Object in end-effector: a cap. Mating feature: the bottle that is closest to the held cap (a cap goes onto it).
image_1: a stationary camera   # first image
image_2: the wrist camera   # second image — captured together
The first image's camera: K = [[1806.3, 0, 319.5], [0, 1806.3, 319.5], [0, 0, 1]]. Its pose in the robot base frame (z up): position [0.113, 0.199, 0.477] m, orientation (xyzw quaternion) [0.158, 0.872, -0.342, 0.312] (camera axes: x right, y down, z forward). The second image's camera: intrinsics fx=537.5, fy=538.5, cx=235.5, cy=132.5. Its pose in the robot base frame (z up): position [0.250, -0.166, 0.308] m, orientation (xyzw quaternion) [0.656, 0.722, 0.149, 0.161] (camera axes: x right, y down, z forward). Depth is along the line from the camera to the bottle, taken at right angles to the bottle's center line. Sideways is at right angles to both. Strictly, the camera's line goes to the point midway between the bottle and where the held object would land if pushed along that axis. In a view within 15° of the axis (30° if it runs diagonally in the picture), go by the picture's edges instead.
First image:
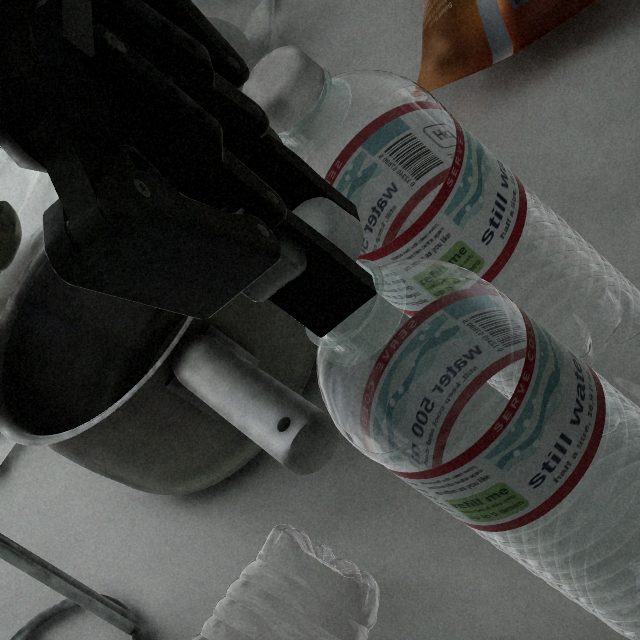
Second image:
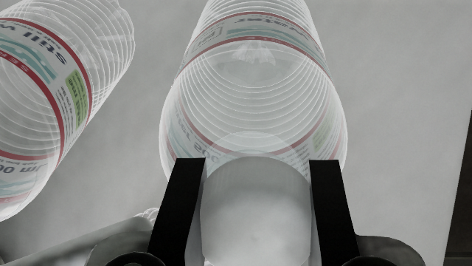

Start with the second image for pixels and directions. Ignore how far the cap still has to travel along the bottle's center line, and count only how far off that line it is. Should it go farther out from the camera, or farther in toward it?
Farther out from the camera, 8.2 mm.
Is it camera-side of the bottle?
Yes.
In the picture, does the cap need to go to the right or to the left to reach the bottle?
It needs to go to the left.
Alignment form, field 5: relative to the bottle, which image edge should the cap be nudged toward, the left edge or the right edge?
Left edge
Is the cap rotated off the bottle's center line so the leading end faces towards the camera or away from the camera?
Towards
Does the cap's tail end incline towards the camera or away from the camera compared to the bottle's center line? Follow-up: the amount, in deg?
2.3° away
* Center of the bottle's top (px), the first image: [342, 301]
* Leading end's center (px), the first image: [326, 258]
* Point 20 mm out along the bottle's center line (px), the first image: [295, 265]
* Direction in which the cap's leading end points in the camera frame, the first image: [0.68, 0.49, 0.54]
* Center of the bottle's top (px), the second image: [250, 198]
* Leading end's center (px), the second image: [256, 206]
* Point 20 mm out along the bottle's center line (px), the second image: [248, 243]
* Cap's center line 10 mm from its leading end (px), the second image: [255, 233]
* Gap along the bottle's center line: 16.8 mm
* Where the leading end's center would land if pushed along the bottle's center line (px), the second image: [256, 171]
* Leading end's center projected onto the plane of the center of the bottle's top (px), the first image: [365, 289]
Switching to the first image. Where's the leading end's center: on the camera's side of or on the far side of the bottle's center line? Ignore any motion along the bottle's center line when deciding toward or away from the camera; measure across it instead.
Camera's side
